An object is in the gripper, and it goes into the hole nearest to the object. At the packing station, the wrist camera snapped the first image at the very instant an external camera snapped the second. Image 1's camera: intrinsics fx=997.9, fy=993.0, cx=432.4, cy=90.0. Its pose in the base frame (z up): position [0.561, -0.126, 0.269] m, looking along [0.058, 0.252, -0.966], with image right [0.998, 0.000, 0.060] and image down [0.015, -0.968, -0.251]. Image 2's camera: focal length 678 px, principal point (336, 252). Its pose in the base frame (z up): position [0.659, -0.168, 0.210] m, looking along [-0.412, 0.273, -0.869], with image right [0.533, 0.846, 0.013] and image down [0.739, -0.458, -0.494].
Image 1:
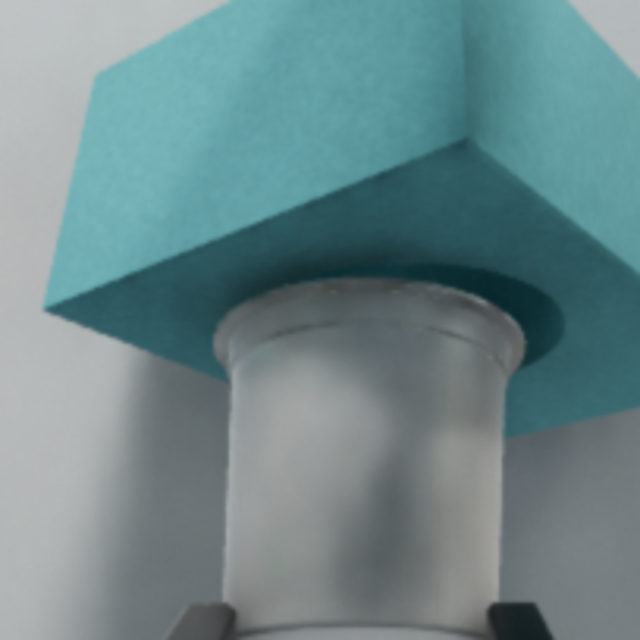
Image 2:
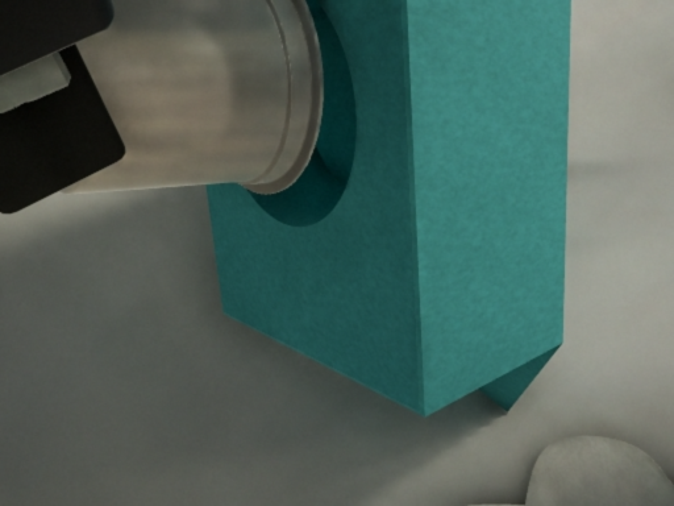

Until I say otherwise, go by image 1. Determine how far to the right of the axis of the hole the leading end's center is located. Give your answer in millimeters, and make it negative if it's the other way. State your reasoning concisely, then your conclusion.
Leading end at (370, 349), hole at (406, 334)
Gap along the axis ≈ 4.1 mm
Pushed straight in, it lands at (370, 325)
Its miss has a component of 35.4 px to the left
Scale that way ≈ 5.97 px/mm
Offset = 35.4 / 5.97 = 5.9 mm
Final answer: -5.9

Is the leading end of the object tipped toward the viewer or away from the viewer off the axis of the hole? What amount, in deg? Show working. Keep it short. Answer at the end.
Leading end at (370, 349)
30 mm back along its center line: (363, 543)
If it were straight, that would be at (367, 545)
The difference has a component of 1.6 px toward the viewer
At about 1.56 px/mm, that's 1.6 / 1.56 = 1.0 mm
Its back end leans asin(1.0 / 30) = 2° that way, so its leading end points away from the viewer
Final answer: 2° away

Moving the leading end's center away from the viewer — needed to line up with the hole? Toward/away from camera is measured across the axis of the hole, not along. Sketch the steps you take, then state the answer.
Image 1: leading end at (370, 349), hole at (406, 334)
Image 2: leading end at (252, 78), hole at (277, 107)
Let g be the gap along the axis, d the offset away from image 1's camera, and s the offset to the right in image 1
s ≈ -5.9 mm
In image 1 it looks 2.2 mm out along the axis: 0.92 g + 0.39 d + 0.01 s = 2.2
In image 2 it looks -6.8 mm across the axis (down is positive): 0.73 d + 0.68 s = -6.8
Solving: g = 4.1 mm, d = -3.8 mm
Final answer: yes
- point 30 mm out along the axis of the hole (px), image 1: (407, 521)
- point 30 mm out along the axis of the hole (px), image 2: (149, 125)
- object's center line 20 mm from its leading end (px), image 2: (167, 83)
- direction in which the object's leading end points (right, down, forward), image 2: [0.78, -0.21, 0.59]
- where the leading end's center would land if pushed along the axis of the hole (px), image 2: (268, 76)

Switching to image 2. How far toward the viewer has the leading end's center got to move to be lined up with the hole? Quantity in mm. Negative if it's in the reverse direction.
1.9

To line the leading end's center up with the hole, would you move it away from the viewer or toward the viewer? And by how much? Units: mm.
1.9 mm toward
